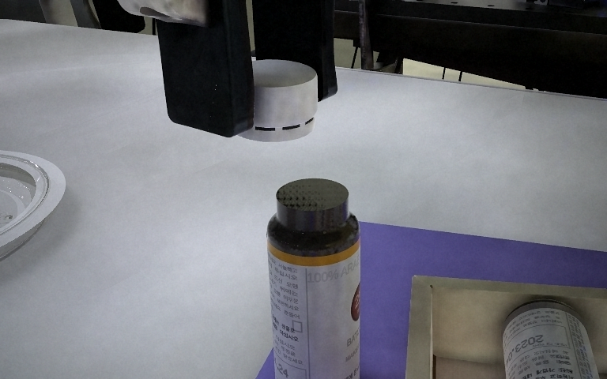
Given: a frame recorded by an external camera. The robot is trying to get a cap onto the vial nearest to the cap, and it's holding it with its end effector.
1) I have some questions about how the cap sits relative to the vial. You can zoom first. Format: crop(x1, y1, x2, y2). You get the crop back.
crop(160, 0, 400, 240)
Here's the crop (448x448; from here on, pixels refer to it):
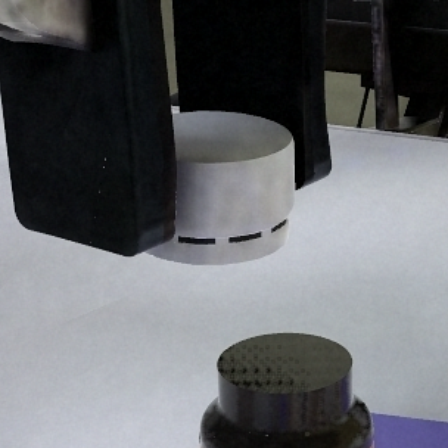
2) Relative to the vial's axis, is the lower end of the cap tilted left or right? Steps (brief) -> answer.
Lower end at (209, 234)
10 mm back along its center line: (209, 161)
If it were straight, that would be at (205, 160)
The difference has a component of 4.1 px right
At about 7.88 px/mm, that's 4.1 / 7.88 = 0.5 mm
Its upper end leans asin(0.5 / 10) = 3° that way, so its lower end points left
Answer: left
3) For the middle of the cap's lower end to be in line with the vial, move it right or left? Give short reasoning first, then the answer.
Lower end at (209, 234), vial at (284, 361)
Gap along the axis ≈ 17.3 mm
Pushed straight on, it lands at (217, 353)
Its miss has a component of 67.2 px left
Scale that way ≈ 7.39 px/mm
Offset = 67.2 / 7.39 = 9.1 mm
Answer: right
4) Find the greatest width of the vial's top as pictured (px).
136 px
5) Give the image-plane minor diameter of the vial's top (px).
60 px
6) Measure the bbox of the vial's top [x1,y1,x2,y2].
[217, 332, 352, 392]
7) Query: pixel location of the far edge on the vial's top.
(281, 332)
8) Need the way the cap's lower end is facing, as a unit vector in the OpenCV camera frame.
[-0.02, 0.89, 0.46]
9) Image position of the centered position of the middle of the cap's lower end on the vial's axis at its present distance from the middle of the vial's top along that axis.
(280, 240)
